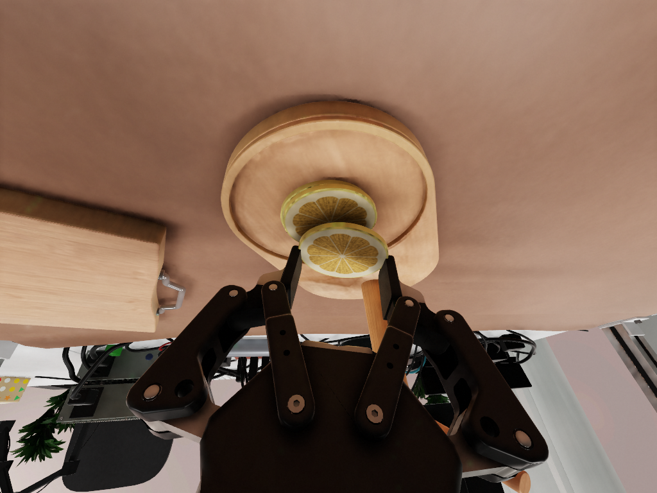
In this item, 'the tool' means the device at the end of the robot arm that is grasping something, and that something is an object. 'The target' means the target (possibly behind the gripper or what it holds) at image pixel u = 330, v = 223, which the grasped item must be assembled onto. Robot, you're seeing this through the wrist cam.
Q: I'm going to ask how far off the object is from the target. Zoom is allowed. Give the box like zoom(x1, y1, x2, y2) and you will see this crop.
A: zoom(190, 50, 410, 270)
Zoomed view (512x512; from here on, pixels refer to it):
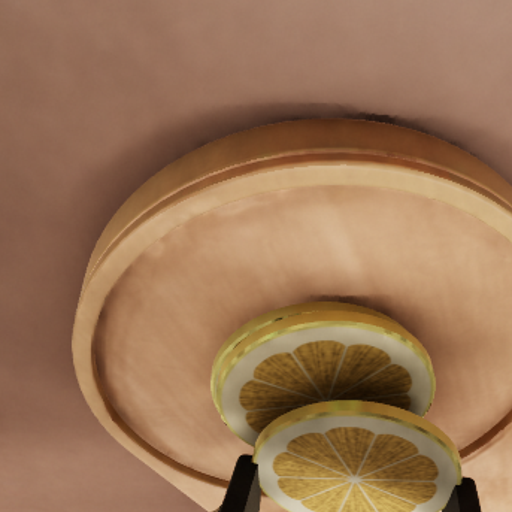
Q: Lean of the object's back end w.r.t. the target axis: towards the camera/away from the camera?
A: towards
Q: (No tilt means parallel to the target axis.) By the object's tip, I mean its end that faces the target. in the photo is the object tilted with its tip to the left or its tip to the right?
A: right
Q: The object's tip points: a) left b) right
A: b
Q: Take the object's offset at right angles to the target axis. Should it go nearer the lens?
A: Yes
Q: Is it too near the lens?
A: No
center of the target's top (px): (326, 403)
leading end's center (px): (355, 467)
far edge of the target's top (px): (334, 462)
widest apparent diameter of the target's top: 219 px
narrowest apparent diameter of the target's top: 139 px
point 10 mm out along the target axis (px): (329, 434)
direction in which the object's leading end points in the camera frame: [0.10, -0.81, 0.58]
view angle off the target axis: 51.6°
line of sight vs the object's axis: 55.5°
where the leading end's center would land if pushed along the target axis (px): (352, 438)
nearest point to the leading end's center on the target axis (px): (329, 434)
